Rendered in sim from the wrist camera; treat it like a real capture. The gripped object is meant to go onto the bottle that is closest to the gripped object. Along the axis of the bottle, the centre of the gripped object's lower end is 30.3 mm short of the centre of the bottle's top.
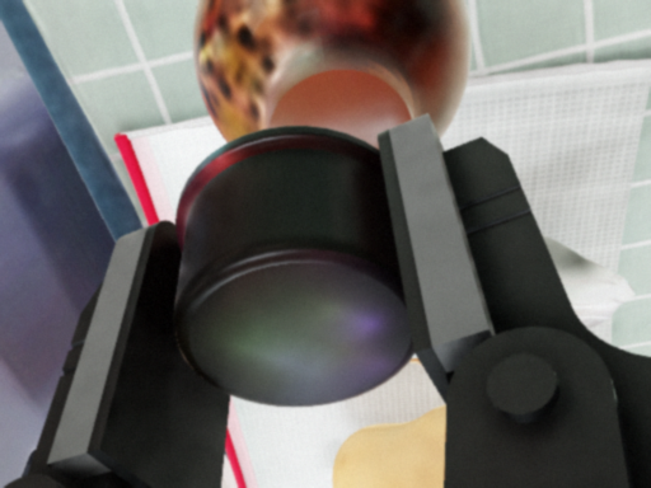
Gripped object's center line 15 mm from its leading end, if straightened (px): [296, 293]
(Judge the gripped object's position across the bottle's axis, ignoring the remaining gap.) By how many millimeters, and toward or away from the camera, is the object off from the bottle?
2 mm toward the camera.
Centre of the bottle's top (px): [340, 139]
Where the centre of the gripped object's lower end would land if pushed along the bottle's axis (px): [298, 130]
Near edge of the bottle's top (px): [338, 68]
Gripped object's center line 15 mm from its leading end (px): [300, 304]
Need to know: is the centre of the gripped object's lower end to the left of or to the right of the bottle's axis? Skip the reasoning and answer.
Left
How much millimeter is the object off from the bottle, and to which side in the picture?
8 mm to the left
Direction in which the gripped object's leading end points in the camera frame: [-0.05, -0.68, 0.73]
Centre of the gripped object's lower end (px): [297, 225]
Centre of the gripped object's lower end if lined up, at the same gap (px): [351, 235]
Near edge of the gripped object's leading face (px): [288, 124]
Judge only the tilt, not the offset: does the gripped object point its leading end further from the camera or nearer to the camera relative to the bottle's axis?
Nearer
